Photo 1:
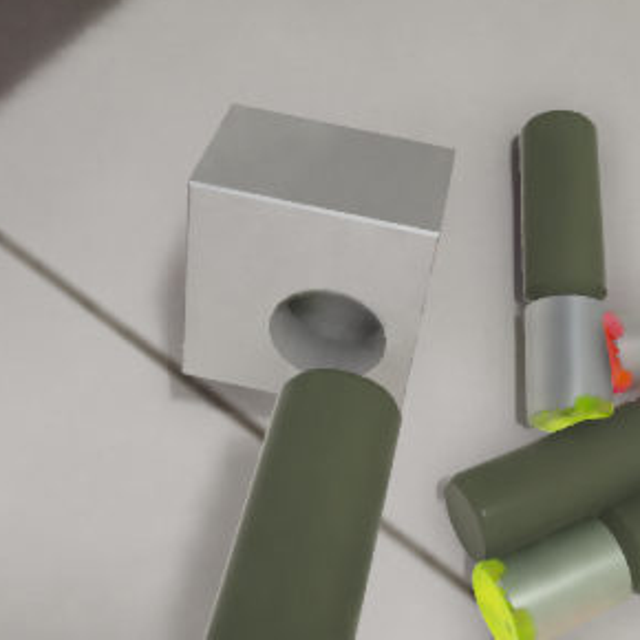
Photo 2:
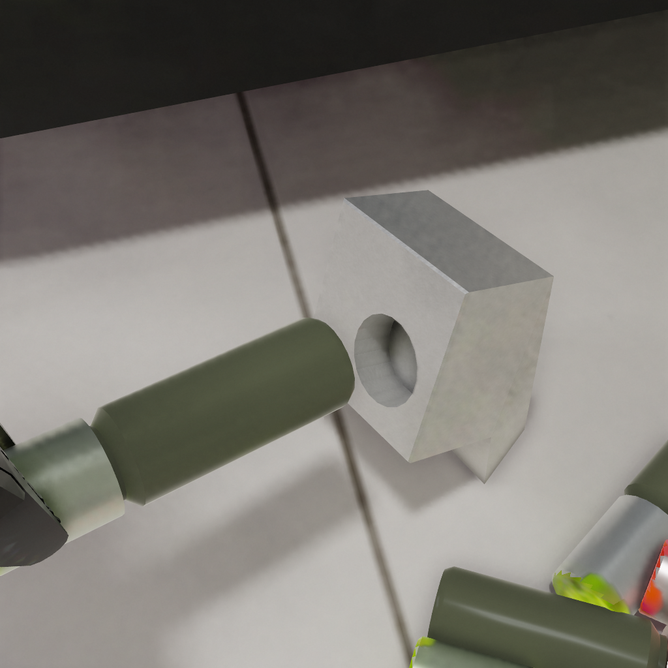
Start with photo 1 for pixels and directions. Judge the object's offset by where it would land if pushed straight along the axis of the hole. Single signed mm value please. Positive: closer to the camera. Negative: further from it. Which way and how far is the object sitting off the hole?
10.0
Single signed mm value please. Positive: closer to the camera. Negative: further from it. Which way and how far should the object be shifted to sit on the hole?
-10.0
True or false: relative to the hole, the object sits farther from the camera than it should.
False
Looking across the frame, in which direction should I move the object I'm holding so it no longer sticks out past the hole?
To the left.
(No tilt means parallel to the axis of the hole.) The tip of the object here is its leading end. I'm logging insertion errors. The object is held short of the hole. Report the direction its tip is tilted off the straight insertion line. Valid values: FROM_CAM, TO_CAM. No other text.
TO_CAM
